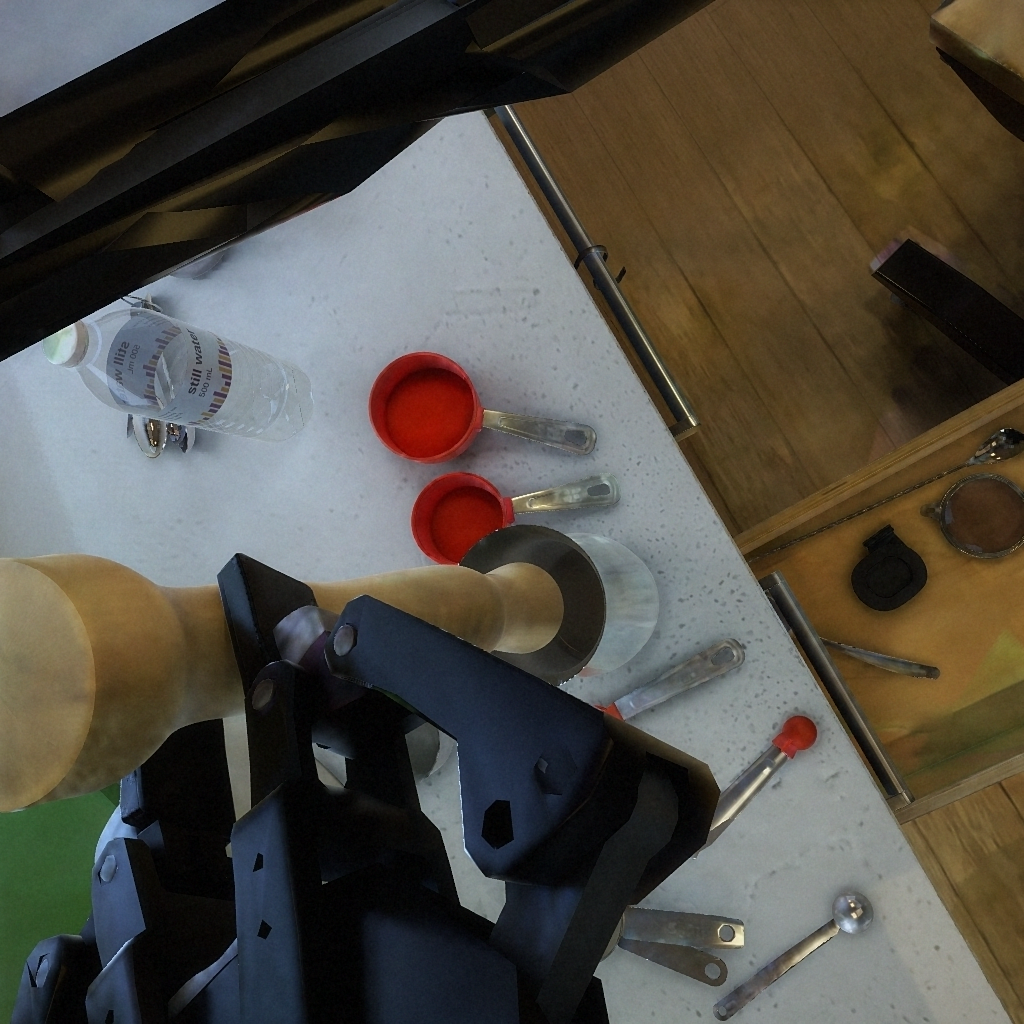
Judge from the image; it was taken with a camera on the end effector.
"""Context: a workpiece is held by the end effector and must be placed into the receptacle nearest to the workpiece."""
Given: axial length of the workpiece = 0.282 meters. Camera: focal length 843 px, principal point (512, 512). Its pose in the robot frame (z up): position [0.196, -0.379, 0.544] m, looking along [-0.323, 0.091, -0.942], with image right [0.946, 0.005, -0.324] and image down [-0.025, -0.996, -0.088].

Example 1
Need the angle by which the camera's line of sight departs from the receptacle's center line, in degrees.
18.0

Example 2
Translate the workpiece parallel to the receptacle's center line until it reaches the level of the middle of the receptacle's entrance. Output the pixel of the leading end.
(524, 607)

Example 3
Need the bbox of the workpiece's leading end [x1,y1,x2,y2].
[479, 563, 564, 652]

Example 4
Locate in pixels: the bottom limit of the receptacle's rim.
(530, 691)

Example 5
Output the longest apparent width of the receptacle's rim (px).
165

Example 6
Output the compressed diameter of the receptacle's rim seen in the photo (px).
155

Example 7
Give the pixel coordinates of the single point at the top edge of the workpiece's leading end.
(517, 563)

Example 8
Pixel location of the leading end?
(520, 607)

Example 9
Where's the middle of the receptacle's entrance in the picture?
(524, 607)

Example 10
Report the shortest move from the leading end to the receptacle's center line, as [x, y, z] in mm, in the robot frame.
[0.2, -0.1, 0.0]

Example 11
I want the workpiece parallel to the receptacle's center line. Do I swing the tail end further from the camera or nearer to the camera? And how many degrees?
1.6° further

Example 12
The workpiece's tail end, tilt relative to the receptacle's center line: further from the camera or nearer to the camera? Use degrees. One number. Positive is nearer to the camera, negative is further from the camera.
1.6

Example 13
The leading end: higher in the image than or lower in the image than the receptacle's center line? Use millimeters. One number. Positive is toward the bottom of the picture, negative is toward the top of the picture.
0

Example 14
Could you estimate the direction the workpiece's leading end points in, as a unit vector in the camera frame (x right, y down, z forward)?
[0.30, 0.06, 0.95]

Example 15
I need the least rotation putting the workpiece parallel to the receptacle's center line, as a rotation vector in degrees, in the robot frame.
[-1, -2, 0]
